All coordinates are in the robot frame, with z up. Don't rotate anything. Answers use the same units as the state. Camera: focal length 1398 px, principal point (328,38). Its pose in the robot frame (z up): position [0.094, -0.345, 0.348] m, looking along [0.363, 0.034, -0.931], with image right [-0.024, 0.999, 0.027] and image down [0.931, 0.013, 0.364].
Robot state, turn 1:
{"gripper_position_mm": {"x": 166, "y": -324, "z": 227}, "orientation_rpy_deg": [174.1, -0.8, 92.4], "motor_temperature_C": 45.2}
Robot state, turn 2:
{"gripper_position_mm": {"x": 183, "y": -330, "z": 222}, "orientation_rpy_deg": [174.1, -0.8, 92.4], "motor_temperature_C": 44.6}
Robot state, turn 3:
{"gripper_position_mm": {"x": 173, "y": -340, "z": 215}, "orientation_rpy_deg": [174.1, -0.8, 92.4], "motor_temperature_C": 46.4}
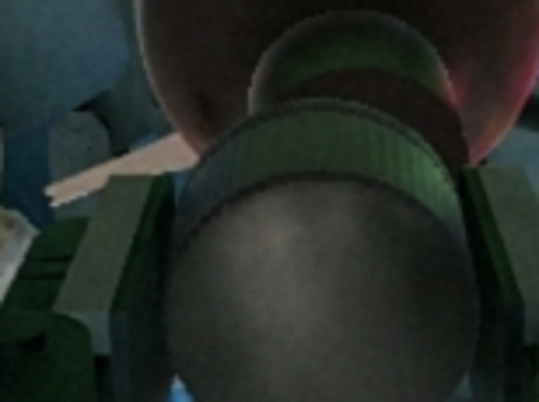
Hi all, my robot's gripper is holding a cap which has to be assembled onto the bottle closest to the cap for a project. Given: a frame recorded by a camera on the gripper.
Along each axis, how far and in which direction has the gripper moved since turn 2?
{"x": -10, "y": -10, "z": -7}

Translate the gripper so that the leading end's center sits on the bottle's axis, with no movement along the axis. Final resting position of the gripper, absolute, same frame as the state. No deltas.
{"x": 172, "y": -335, "z": 215}

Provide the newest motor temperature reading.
46.4 C

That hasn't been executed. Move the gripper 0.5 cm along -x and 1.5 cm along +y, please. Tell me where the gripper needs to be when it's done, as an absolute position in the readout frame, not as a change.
{"x": 168, "y": -325, "z": 215}
